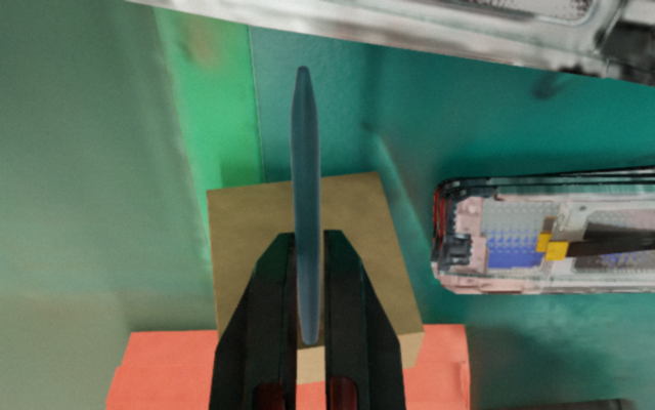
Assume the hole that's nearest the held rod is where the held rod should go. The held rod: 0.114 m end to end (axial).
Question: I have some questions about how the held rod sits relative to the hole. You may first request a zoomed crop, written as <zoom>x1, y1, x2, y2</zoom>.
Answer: <zoom>250, 280, 360, 390</zoom>
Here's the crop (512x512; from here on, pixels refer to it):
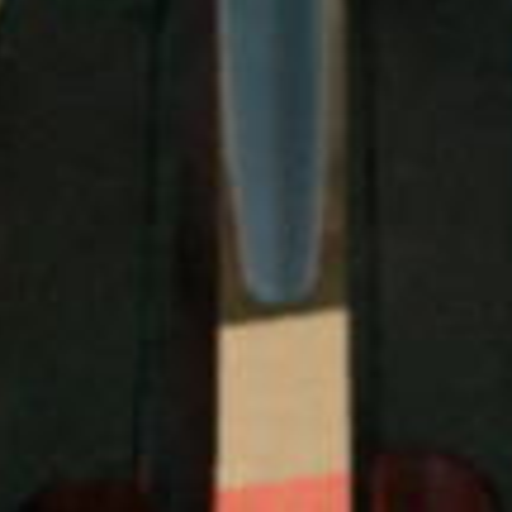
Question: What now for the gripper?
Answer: Shift the held rod 0.65 cm farther from the camera. Then push it straight in.
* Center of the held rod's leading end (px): (279, 278)
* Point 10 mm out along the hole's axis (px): (283, 147)
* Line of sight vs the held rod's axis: 28 degrees
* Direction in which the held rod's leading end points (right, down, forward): [-0.01, 0.63, 0.77]
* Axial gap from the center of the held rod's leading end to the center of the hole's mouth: 0.27 cm
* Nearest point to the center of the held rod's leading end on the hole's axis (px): (282, 197)
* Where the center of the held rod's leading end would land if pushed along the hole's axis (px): (279, 295)
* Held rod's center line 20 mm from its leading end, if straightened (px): (284, 139)
